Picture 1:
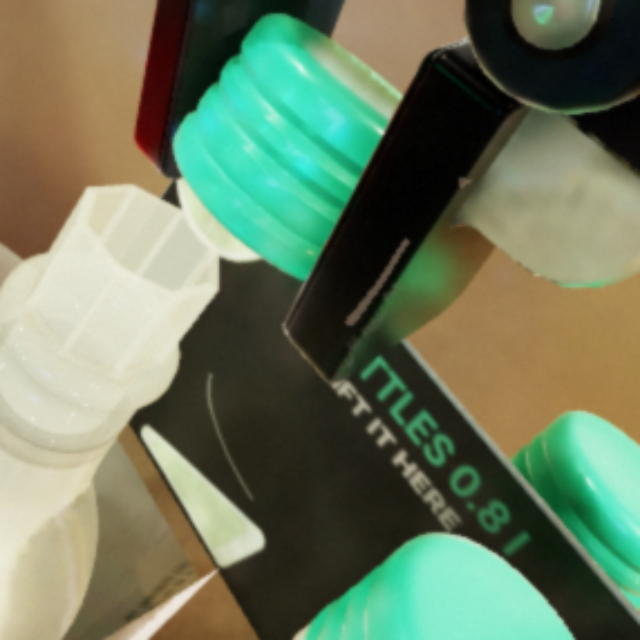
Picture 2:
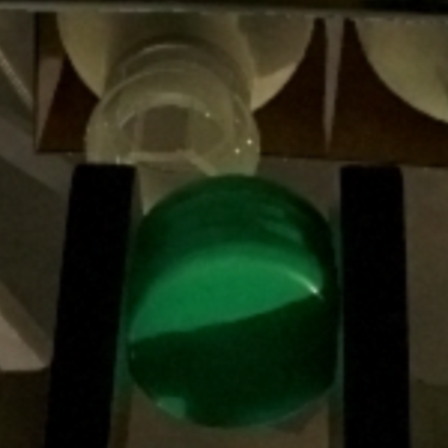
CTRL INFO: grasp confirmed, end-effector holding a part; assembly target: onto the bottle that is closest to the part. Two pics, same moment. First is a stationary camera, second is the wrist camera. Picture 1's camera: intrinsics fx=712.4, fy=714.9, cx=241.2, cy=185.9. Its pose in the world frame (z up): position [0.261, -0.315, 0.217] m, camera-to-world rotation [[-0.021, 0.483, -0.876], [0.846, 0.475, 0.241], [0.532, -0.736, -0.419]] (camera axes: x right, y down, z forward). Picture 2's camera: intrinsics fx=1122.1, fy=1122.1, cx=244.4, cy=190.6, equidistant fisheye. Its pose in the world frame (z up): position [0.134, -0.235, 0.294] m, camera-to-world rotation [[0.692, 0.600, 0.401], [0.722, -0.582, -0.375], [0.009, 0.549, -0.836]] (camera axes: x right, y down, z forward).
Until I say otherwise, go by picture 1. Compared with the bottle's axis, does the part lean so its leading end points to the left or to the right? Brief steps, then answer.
Leading end at (265, 207)
10 mm back along its center line: (321, 138)
If it were straight, that would be at (317, 138)
The difference has a component of 4.2 px to the right
At about 9.49 px/mm, that's 4.2 / 9.49 = 0.4 mm
Its rear end leans asin(0.4 / 10) = 2° that way, so its leading end points to the left
Answer: Left
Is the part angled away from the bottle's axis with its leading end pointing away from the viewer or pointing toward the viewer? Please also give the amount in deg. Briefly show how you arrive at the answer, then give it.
If it were straight, the part would be seen about 65° from end-on
It's seen about 70° from end-on
Its rear end leans 70 - 65 = 5° away from the viewer, so its leading end points toward the viewer
Answer: Toward, 5 deg
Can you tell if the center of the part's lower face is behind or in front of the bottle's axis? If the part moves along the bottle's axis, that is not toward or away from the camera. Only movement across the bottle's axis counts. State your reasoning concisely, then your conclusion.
Picture 1: leading end at (265, 207), bottle at (152, 238)
Picture 2: leading end at (233, 263), bottle at (166, 212)
Let g be the gap along the axis, d the offset away from picture 1's camera, and s the offset to the right in picture 1
s ≈ 8.6 mm
In picture 1 it looks 9.7 mm out along the axis: 0.85 g + 0.53 d - 0.03 s = 9.7
In picture 2 it looks 5.6 mm out along the axis: 0.57 g - 0.67 d - 0.48 s = 5.6
Solving: g = 13.6 mm, d = -3.0 mm
Answer: In front
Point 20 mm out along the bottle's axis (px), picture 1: (239, 110)
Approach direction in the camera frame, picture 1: [-0.53, 0.74, 0.42]
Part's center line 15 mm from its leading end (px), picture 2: (233, 334)
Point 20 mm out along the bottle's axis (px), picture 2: (158, 307)
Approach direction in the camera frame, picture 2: [-0.01, -0.55, 0.84]
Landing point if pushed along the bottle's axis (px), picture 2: (233, 201)
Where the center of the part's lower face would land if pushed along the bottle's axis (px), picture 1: (203, 290)
